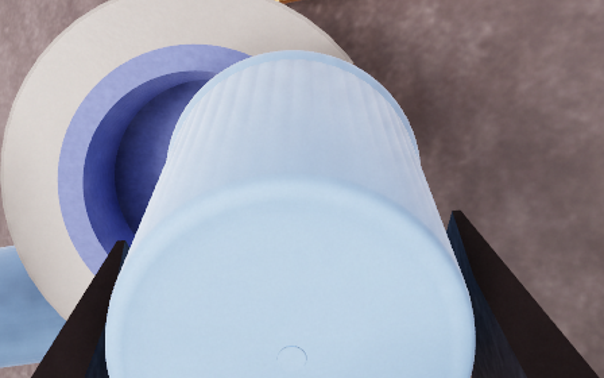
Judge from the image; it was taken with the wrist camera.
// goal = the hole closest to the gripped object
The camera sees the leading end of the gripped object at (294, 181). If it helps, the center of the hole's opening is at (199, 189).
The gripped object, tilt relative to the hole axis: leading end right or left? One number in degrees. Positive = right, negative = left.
0
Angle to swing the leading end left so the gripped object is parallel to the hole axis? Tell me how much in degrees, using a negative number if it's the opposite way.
0
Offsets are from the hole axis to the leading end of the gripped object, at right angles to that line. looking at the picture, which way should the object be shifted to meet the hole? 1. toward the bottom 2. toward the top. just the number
1
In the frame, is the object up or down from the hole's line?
It's up from the line in the frame.
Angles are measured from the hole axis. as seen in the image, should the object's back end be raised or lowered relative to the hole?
it should be raised.
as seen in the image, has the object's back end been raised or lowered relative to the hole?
it's been lowered.
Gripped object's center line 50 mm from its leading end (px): (293, 234)
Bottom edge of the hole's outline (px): (203, 301)
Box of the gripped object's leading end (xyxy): [167, 51, 419, 294]
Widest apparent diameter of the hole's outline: 235 px
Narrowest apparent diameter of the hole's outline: 226 px
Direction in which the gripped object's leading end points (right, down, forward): [-0.03, -0.32, 0.95]
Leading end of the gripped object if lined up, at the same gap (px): (187, 197)
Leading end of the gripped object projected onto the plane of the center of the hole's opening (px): (294, 175)
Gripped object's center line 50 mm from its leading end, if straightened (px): (292, 201)
